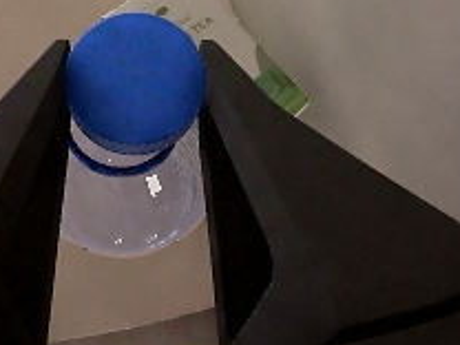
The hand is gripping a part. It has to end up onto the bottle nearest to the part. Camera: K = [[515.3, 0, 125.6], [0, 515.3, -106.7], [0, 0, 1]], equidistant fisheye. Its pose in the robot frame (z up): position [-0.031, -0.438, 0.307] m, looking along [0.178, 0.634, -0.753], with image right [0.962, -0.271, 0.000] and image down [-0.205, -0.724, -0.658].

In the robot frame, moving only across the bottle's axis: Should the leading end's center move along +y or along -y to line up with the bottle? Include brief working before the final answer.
Move right ≈ -3.0 mm, along [0.96, -0.28, 0.00]
Move to the far side ≈ -1.8 mm, along [0.28, 0.96, 0.00]
y: -3.0 × -0.28 + -1.8 × 0.96 = -0.9 mm
Final answer: -y
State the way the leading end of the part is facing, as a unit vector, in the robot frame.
[0.02, 0.08, -1.00]
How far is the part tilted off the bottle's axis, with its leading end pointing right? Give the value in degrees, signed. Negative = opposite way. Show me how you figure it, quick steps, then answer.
Leading end at (134, 90)
10 mm back along its center line: (135, 78)
If it were straight, that would be at (135, 74)
The difference has a component of 0.1 px right
At about 4.93 px/mm, that's 0.1 / 4.93 = 0.0 mm
Its tail end leans asin(0.0 / 10) = 0° that way
Final answer: 0
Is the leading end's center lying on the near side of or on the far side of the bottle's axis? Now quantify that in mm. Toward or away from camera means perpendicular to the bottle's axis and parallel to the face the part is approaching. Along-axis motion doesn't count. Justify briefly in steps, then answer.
Leading end at (134, 90), bottle at (121, 103)
Gap along the axis ≈ 4.1 mm
Pushed straight on, it lands at (134, 96)
Its miss has a component of 7.2 px to the far side
Scale that way ≈ 4.09 px/mm
Offset = 7.2 / 4.09 = 1.8 mm
Final answer: 1.8 mm to the far side
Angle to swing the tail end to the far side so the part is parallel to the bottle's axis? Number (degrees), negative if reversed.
5
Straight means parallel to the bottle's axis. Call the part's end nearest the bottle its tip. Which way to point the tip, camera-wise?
Toward the camera.
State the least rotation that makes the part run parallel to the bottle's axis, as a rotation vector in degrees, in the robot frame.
[-5, 1, 0]
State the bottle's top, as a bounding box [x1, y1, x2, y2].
[65, 53, 176, 157]
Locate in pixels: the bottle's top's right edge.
(178, 103)
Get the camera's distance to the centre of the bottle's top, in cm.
11.9 cm
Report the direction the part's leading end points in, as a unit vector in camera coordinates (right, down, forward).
[0.00, 0.59, 0.80]
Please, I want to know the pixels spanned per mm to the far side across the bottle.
4.1
